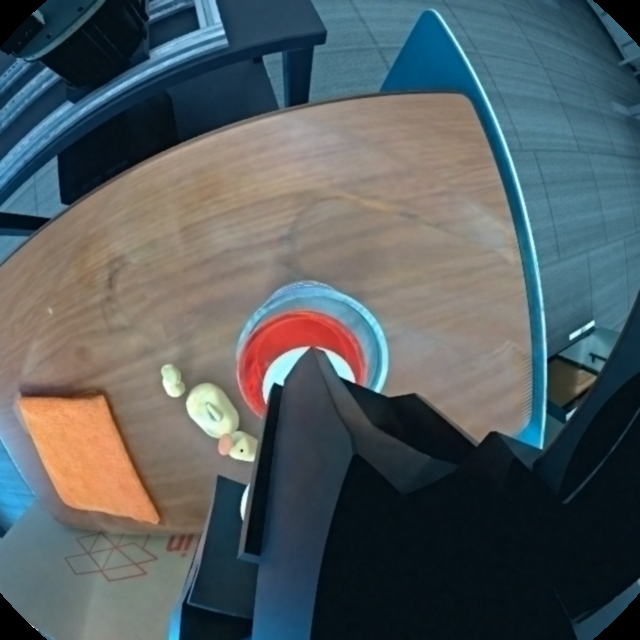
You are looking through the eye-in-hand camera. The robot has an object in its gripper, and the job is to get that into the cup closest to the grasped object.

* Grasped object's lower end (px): (309, 388)
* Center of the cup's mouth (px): (302, 377)
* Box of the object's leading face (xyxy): [263, 346, 354, 425]
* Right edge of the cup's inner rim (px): (361, 371)
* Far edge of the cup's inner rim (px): (307, 427)
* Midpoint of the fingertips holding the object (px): (302, 451)
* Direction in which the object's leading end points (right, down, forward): [-0.08, -0.27, 0.96]
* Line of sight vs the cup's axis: 21.9°
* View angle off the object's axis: 29.6°
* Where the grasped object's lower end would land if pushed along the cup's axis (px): (307, 375)
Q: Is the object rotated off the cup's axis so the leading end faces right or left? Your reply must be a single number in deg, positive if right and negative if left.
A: 0.5
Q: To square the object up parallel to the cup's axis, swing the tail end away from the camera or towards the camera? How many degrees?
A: Towards, 5.3°
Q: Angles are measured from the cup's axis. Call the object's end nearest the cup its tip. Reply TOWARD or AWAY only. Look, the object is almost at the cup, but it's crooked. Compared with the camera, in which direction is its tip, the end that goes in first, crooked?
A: TOWARD
